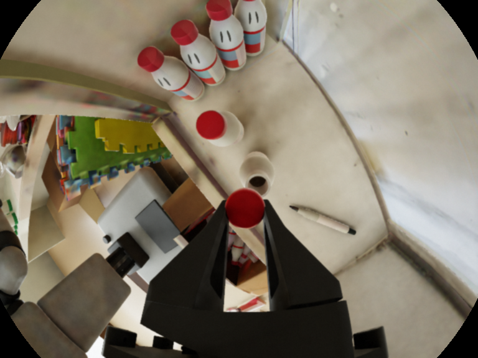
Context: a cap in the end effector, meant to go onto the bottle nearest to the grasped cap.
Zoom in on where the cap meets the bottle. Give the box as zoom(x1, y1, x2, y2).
zoom(210, 140, 310, 240)
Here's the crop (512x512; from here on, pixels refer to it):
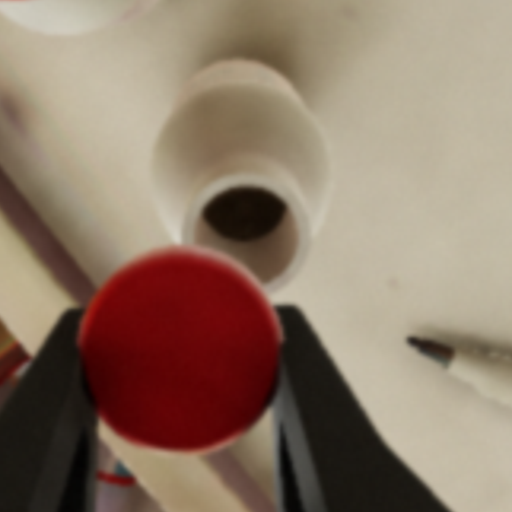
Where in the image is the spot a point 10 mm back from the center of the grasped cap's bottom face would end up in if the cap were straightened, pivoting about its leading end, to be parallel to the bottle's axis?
[178, 369]
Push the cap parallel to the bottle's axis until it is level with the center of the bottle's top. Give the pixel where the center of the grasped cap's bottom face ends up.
[192, 269]
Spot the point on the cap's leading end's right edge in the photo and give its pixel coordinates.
[278, 343]
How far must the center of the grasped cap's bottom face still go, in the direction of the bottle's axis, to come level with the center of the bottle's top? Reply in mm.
Hard to tell from nearly end-on: about 24 to 40 mm. A look from the side would help.
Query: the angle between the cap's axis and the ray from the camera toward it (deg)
8.2
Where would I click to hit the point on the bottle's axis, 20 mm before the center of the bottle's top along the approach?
[248, 272]
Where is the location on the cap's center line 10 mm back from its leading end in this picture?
[180, 351]
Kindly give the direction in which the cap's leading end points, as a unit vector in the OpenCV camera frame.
[0.05, 0.01, 1.00]
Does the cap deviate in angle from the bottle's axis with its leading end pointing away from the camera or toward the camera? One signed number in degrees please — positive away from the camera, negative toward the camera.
12.7
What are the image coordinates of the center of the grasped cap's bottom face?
[182, 340]
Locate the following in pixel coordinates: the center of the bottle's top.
[246, 237]
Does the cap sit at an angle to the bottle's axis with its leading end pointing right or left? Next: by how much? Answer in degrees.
1.3° left
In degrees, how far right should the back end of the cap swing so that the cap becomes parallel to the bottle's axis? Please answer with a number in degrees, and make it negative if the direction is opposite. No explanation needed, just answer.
-1.3
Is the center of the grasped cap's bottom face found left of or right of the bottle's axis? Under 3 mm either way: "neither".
left
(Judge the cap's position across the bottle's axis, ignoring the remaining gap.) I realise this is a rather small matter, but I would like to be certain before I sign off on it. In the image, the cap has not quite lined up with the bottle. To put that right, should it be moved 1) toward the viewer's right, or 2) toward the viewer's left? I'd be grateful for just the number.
1
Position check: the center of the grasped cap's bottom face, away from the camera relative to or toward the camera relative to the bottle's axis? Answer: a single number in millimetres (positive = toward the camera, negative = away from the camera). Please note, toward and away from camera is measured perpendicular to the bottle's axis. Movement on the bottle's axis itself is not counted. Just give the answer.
-6
